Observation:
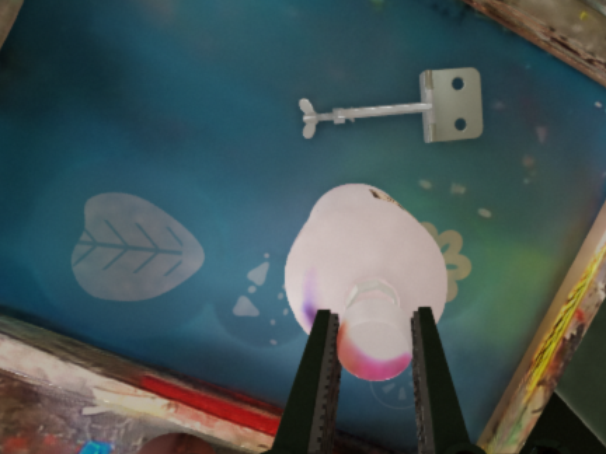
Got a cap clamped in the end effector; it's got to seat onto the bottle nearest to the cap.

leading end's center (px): [375, 330]
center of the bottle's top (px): [373, 312]
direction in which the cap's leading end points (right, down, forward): [-0.04, -0.34, 0.94]
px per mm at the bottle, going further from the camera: 2.3
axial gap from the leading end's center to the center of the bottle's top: 17.4 mm
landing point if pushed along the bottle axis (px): [372, 317]
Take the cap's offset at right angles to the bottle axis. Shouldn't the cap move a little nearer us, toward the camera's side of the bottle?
Yes
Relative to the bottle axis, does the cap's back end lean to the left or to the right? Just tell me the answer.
left
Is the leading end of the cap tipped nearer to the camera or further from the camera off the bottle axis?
nearer
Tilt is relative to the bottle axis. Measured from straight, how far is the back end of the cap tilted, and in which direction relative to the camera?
7°, away from the camera
